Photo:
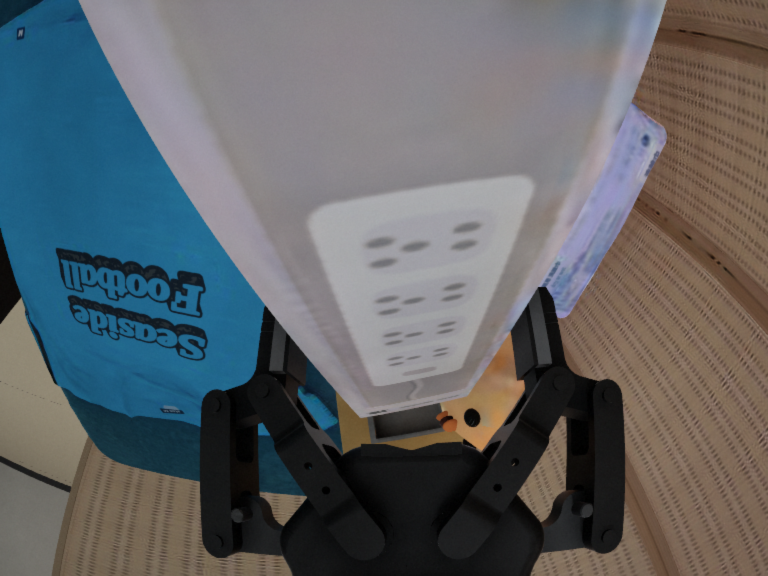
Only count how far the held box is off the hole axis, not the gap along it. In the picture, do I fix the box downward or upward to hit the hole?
Fix it downward in the picture.

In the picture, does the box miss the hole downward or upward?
It misses upward in the picture.
